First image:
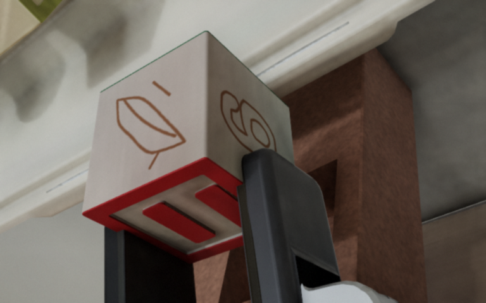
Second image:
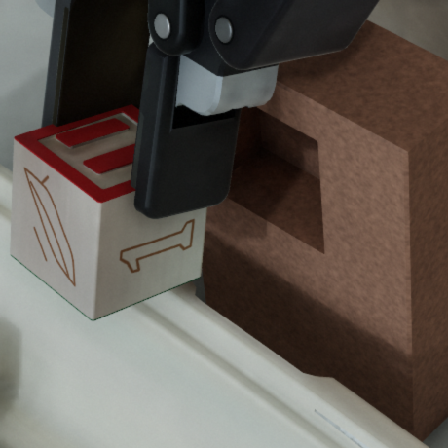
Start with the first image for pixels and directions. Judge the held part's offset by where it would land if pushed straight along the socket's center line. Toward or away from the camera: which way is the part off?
Toward the camera

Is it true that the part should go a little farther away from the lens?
Yes

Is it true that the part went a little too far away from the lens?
No

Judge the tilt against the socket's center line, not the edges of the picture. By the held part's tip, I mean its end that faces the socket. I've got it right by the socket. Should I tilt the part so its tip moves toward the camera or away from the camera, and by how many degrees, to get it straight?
Tip toward the camera, 16°

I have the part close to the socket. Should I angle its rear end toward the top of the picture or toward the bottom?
Top

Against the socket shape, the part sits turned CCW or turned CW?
CCW

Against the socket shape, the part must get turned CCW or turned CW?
CW

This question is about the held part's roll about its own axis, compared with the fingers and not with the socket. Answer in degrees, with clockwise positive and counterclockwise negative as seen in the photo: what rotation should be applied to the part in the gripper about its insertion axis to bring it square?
-2°
